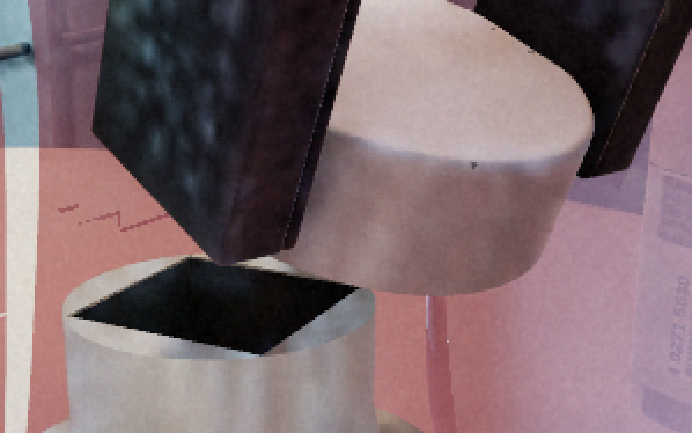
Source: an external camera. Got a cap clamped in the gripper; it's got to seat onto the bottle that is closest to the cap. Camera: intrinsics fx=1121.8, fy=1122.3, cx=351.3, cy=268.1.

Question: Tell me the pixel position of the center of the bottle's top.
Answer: (221, 299)
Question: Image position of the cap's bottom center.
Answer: (358, 174)
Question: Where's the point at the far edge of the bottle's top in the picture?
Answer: (229, 252)
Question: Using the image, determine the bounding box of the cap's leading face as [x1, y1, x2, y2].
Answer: [160, 80, 547, 296]
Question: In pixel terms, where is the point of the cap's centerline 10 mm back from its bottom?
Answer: (386, 83)
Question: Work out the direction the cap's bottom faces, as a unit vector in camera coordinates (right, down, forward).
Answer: [-0.26, 0.80, 0.54]
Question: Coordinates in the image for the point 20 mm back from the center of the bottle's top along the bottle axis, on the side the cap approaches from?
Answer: (216, 94)
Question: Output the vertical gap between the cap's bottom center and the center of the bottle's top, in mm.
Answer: 11.8
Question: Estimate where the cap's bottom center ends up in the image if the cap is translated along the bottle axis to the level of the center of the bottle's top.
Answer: (356, 288)
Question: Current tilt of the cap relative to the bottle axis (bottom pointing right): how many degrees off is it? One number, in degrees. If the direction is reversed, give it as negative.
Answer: -13
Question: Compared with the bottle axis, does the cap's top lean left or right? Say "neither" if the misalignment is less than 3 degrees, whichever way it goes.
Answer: Right
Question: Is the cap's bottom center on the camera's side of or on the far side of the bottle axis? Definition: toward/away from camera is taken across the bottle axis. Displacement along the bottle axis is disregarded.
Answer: Far side
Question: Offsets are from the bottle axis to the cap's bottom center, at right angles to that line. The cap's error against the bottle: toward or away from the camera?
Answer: Away
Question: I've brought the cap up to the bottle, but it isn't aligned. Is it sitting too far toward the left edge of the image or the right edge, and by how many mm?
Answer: The right edge, 13.4 mm
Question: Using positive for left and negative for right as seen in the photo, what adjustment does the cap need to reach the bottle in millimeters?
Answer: +13.4 mm
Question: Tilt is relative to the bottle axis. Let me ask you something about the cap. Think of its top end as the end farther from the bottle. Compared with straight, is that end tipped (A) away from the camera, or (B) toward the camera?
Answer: B
